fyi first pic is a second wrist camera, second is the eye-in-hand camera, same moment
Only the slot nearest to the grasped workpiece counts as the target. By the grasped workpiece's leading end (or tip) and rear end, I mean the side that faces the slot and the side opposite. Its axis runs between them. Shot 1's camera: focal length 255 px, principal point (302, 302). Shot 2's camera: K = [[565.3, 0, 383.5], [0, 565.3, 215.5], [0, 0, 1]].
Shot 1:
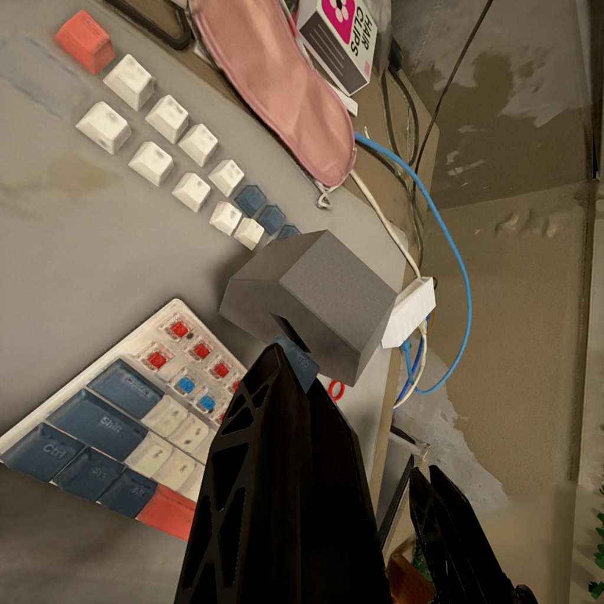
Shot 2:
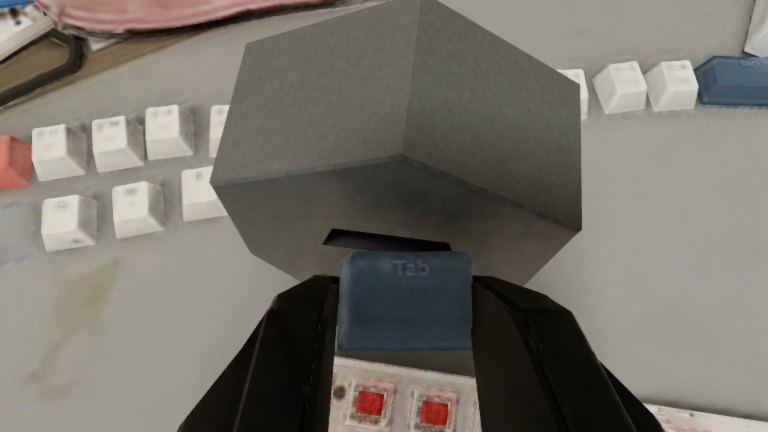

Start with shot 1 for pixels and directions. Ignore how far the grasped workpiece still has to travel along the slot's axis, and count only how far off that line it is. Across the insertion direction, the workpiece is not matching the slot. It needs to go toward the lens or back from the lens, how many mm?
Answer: Back from the lens, 4.6 mm.
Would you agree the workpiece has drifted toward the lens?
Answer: Yes
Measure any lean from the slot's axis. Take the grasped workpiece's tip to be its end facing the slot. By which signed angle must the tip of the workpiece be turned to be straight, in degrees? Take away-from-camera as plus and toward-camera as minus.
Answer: +7.5°
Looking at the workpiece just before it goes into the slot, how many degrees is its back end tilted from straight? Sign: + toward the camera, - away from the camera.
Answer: -7.5°
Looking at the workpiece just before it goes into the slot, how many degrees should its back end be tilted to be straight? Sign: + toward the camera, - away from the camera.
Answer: +7.5°
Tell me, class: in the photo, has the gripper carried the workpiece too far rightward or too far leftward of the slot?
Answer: It has carried it too far rightward.
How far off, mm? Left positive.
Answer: -8.7 mm
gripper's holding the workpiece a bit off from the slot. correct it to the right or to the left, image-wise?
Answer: to the left
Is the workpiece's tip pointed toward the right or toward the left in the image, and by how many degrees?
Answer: Toward the left, 3.9°
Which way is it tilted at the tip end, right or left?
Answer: left
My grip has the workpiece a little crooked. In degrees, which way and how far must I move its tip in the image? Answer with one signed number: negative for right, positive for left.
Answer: -3.9°
